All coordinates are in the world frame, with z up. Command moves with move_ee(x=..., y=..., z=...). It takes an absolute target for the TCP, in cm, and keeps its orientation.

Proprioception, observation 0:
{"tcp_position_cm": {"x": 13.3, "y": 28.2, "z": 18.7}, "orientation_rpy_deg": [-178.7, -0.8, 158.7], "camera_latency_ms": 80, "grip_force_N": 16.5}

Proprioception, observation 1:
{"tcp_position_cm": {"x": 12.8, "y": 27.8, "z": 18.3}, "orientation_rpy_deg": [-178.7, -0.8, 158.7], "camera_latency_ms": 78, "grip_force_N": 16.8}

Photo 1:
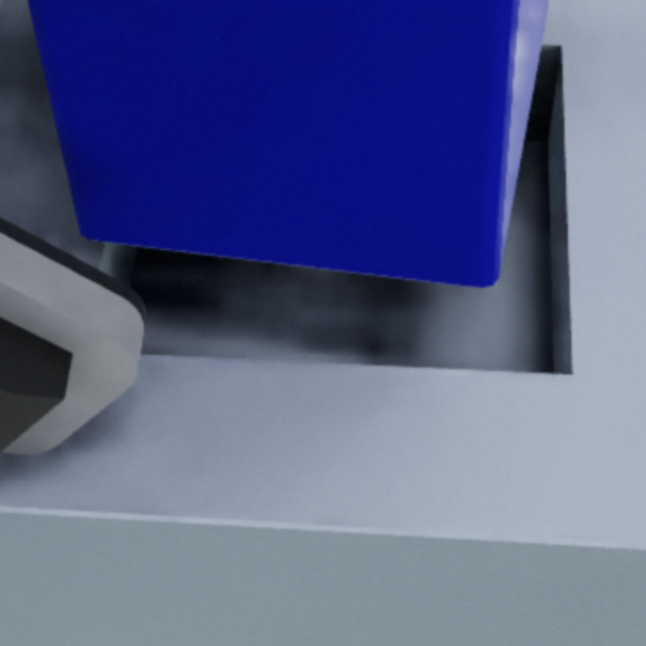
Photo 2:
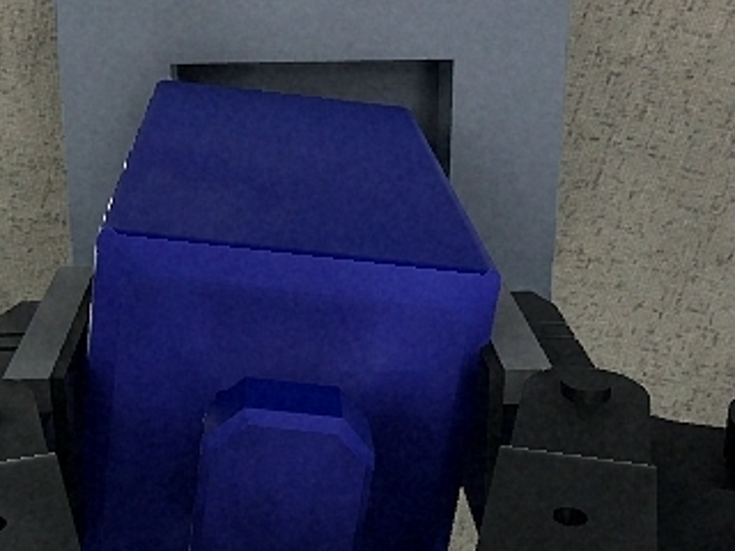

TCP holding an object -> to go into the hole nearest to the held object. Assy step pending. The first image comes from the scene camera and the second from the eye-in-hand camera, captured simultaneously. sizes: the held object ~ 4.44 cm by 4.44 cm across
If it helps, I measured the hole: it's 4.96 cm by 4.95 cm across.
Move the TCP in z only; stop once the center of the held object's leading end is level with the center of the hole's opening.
move_ee(x=12.8, y=27.8, z=18.1)
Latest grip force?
16.8 N
